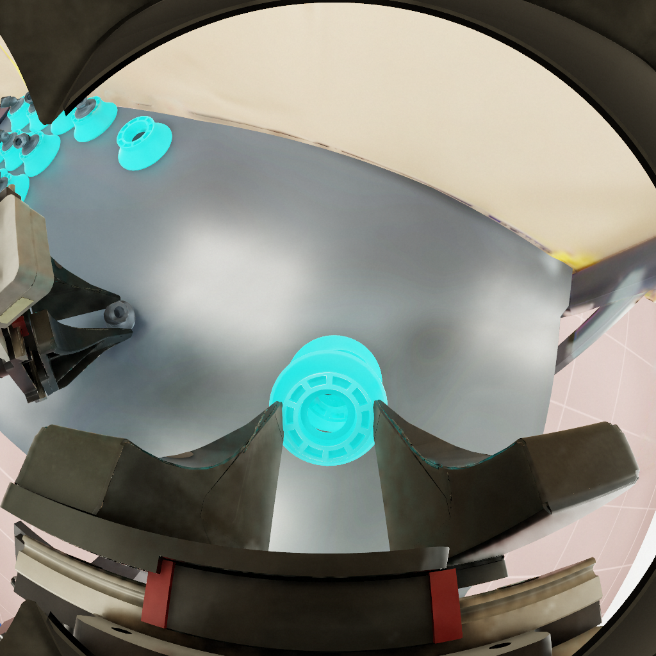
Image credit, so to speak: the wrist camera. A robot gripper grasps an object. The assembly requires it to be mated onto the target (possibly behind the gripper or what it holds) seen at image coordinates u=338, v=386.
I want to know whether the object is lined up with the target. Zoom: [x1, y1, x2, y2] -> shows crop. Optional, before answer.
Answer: [200, 270, 410, 480]
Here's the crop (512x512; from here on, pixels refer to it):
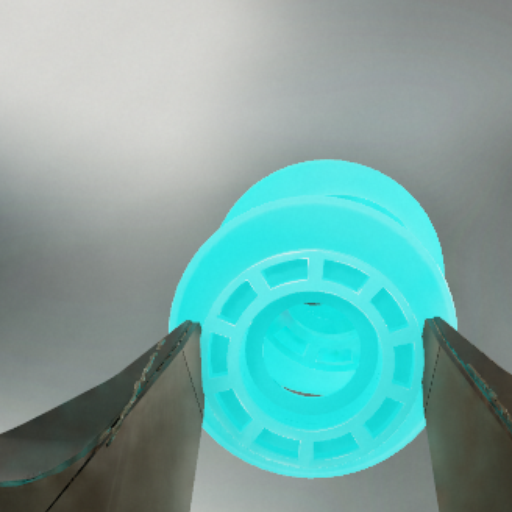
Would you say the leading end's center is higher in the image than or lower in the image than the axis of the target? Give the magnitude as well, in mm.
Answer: Lower, 11.2 mm
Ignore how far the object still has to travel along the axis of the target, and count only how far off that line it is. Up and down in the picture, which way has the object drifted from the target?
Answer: Down
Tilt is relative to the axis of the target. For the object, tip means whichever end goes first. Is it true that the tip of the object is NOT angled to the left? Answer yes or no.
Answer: yes
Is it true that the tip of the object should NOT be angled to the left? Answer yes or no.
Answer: no
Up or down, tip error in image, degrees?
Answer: Up 2°
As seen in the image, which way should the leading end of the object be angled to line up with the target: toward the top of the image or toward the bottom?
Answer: bottom
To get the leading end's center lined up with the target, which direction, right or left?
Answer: Right
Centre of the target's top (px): (338, 284)
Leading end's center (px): (312, 339)
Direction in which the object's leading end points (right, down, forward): [0.02, 0.09, 1.00]
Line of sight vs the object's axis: 9°
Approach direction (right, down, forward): [-0.08, 0.12, 0.99]
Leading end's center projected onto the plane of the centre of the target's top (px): (308, 332)
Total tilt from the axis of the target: 6°
